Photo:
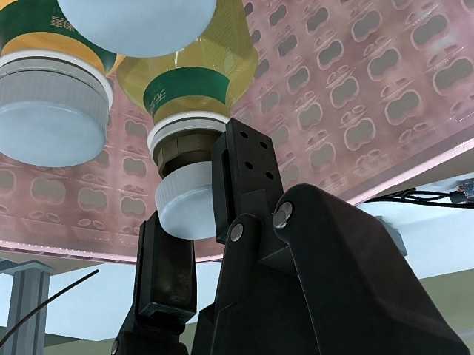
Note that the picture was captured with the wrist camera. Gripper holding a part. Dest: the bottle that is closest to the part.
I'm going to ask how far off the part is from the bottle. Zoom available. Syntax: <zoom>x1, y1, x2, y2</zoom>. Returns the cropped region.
<zoom>120, 110, 260, 250</zoom>
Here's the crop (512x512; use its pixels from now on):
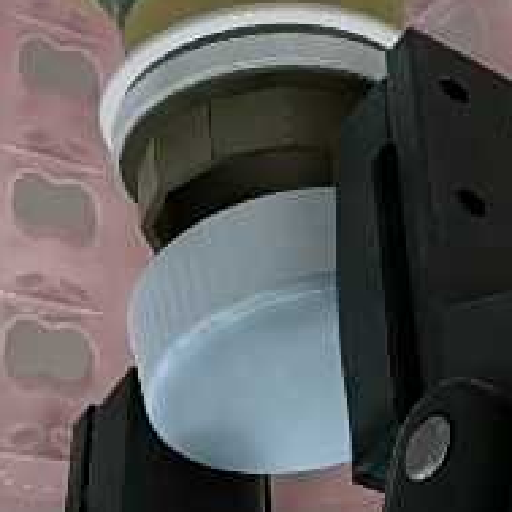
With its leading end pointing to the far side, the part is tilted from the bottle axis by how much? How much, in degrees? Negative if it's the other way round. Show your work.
Leading end at [294, 297]
10 mm back along its center line: [311, 366]
If it were straight, that would be at [302, 374]
The difference has a component of 5.7 px to the near side
At about 3.72 px/mm, that's 5.7 / 3.72 = 1.5 mm
Its tail end leans asin(1.5 / 10) = 9° that way, so its leading end points to the far side
=> 9
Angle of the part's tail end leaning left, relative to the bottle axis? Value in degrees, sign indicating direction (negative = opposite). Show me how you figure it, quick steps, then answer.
Leading end at [294, 297]
10 mm back along its center line: [311, 366]
If it were straight, that would be at [302, 374]
The difference has a component of 9.9 px right
At about 8.83 px/mm, that's 9.9 / 8.83 = 1.1 mm
Its tail end leans asin(1.1 / 10) = 6° that way, so its leading end points left
=> -6
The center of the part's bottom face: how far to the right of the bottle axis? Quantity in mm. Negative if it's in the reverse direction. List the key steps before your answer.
Leading end at [294, 297], bottle at [282, 224]
Gap along the axis ≈ 8.8 mm
Pushed straight on, it lands at [287, 232]
Its miss has a component of 4.2 px right
Scale that way ≈ 8.4 px/mm
Offset = 4.2 / 8.4 = 0.5 mm
=> 0.5
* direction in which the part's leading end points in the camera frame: [-0.25, -0.76, 0.60]
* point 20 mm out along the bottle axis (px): [298, 376]
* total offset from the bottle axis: 2.1 mm
